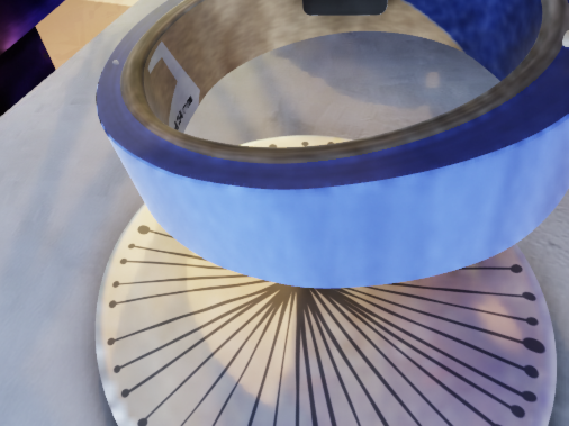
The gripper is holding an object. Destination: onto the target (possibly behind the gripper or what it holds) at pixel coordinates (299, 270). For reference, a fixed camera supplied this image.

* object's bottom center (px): (325, 112)
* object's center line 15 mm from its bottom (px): (318, 58)
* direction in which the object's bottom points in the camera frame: [0.27, 0.72, 0.64]
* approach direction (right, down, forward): [0.17, 0.72, 0.68]
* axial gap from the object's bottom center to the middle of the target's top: 28.8 mm
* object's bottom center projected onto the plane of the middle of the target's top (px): (324, 191)

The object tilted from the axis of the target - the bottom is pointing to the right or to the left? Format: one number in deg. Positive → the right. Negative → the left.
6

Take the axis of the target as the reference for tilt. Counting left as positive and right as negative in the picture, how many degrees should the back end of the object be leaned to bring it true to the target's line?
-6°

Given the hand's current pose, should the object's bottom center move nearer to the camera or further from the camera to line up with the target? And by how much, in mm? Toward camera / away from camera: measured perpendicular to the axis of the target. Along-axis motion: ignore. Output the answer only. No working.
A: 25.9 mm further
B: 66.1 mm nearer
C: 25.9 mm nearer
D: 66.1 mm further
C

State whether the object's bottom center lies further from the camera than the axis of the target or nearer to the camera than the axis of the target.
further

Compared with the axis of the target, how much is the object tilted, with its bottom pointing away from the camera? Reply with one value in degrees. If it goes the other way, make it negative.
-1

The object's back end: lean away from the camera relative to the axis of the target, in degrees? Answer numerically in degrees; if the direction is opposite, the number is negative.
1
